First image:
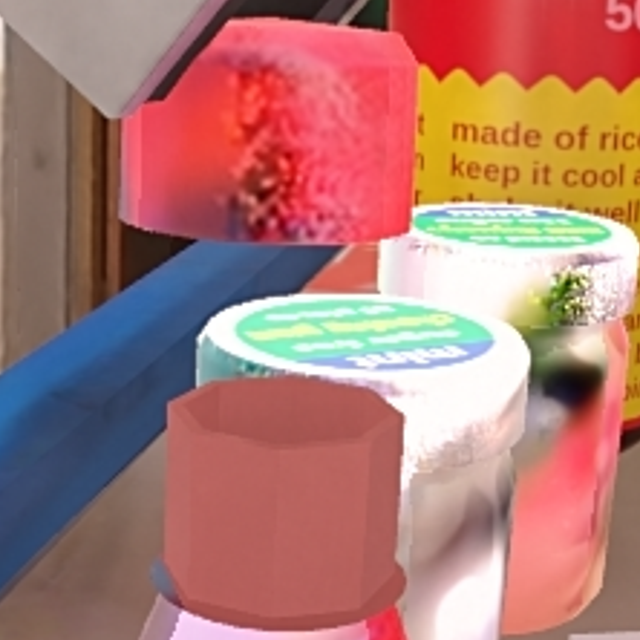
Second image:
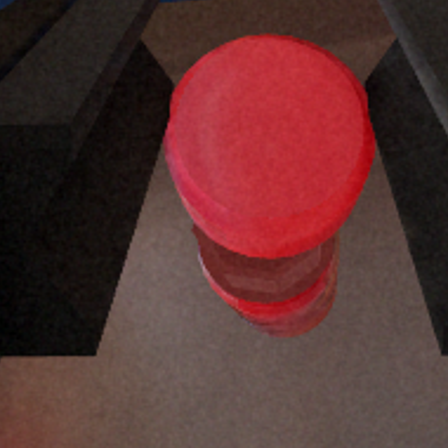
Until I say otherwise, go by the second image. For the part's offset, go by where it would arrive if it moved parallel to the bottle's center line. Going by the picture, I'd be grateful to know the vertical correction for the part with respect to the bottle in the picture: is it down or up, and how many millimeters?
Down, 3.7 mm
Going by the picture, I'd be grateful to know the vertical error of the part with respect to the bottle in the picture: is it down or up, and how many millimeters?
Up, 3.7 mm
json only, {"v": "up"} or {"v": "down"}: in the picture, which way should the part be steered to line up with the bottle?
{"v": "down"}
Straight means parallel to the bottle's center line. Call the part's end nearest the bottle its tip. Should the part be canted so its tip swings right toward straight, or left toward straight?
Right
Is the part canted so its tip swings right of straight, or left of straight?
Left
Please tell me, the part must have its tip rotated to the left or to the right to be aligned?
To the right.
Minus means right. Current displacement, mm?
-3.1 mm
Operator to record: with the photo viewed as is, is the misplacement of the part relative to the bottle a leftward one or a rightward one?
Rightward
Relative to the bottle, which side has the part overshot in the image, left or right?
Right
